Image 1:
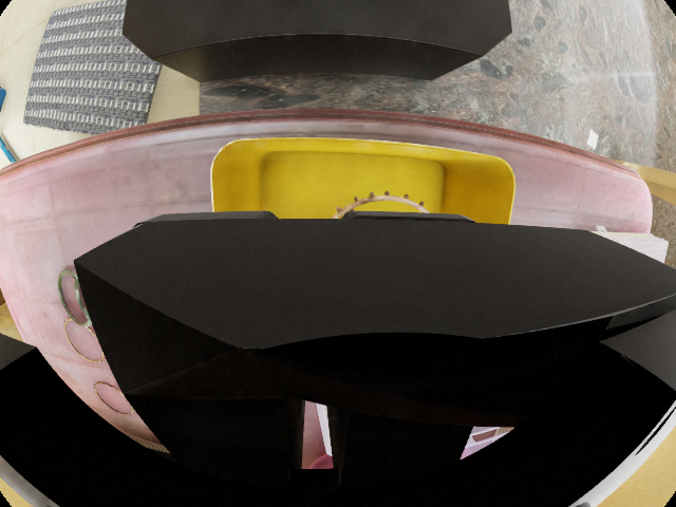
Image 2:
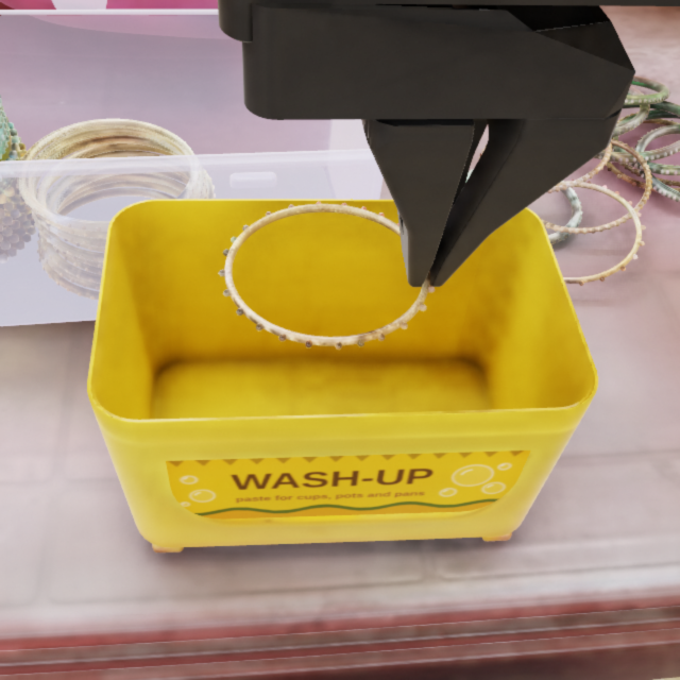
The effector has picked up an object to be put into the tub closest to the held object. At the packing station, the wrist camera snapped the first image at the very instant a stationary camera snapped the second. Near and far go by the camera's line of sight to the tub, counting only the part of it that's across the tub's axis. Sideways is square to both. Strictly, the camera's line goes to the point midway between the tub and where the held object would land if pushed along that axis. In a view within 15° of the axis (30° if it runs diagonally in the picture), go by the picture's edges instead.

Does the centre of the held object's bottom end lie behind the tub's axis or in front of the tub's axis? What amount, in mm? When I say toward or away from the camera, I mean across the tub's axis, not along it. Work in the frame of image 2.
5.1 mm behind
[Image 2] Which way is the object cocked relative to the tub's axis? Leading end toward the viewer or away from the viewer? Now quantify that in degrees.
1 degree toward
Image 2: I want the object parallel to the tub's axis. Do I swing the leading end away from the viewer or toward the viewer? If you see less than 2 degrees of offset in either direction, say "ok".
ok
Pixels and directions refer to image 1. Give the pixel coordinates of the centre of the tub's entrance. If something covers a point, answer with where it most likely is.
[373, 247]
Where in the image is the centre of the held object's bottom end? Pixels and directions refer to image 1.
[381, 263]
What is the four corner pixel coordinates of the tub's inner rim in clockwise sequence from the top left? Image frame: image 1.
[213, 142], [517, 163], [481, 323], [230, 327]
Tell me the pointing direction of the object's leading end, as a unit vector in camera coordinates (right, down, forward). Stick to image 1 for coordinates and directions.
[-0.07, -0.38, 0.92]
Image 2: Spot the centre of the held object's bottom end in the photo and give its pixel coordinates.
[327, 273]
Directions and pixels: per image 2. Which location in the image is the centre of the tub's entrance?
[338, 296]
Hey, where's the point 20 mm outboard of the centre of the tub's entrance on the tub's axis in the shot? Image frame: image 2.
[342, 240]
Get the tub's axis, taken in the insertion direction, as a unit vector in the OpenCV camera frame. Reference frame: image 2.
[-0.05, 0.68, 0.74]
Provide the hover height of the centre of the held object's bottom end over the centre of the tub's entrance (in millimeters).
3.6
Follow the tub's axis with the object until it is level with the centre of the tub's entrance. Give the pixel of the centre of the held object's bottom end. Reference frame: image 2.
[327, 282]
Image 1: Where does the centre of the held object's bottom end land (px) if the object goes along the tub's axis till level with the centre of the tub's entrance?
[379, 260]
